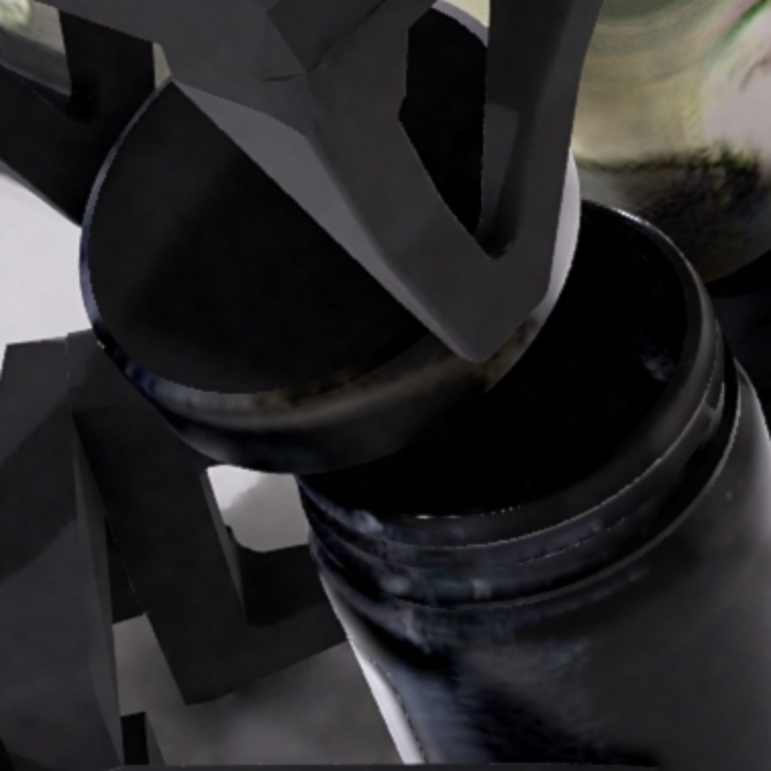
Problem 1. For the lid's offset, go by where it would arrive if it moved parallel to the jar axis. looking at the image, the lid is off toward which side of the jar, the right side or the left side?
the left side
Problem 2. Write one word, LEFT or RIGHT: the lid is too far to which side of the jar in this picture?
LEFT
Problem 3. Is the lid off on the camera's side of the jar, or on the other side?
the other side
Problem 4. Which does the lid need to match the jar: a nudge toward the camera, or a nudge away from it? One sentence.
It needs a nudge toward the camera.
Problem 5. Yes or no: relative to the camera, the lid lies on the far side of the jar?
Yes
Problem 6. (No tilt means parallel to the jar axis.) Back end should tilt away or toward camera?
away
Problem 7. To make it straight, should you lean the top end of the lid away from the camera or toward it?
away
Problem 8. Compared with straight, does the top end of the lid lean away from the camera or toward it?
toward
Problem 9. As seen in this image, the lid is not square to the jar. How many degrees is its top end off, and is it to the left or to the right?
10.5 degrees, to the left
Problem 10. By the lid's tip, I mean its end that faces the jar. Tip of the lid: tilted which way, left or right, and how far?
10.5° to the right
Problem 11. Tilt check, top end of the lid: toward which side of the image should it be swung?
Right
